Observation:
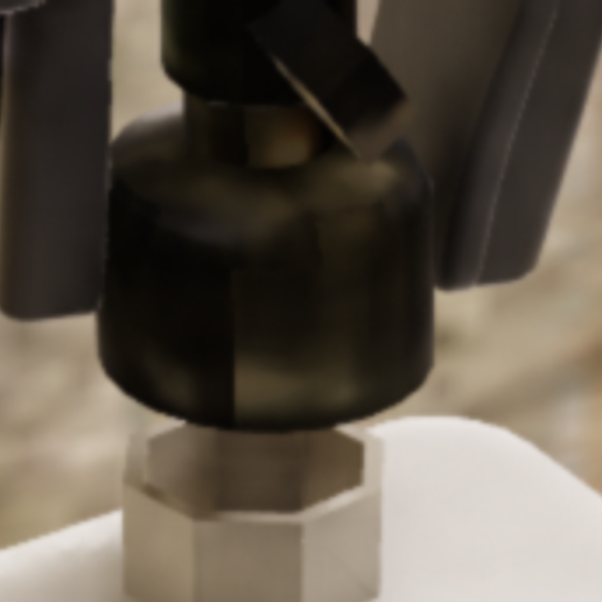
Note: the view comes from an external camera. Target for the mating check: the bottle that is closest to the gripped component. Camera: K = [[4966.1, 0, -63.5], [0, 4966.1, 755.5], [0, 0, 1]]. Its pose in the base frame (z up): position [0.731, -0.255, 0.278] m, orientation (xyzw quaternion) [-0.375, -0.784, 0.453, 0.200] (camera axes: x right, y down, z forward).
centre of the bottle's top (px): (254, 461)
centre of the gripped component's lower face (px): (264, 357)
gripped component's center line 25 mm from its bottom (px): (260, 22)
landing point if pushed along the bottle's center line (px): (264, 472)
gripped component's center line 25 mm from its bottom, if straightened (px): (267, 26)
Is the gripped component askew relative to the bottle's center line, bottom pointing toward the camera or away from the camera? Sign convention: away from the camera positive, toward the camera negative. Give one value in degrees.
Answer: -2
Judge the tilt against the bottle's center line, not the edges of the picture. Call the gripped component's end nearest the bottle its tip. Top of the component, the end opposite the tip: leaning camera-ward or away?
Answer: Away
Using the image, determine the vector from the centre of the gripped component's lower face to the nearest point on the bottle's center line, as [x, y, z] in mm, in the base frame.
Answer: [-1.0, -1.6, 0.0]
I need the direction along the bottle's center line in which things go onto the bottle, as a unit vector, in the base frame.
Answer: [0.00, 0.00, -1.00]
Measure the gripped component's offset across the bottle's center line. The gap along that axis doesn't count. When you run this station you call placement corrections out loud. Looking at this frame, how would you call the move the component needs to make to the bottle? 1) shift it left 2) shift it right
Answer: 1
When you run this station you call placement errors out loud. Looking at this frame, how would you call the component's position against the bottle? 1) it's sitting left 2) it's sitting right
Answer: 2
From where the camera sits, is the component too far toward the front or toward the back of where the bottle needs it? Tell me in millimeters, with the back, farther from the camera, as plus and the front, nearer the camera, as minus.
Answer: -1.7 mm
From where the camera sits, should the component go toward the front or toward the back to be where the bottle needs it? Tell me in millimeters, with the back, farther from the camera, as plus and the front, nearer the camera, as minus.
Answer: +1.7 mm
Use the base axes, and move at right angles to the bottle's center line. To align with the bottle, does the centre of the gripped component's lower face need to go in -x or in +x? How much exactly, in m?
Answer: -x, 0.0010 m
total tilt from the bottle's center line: 2°
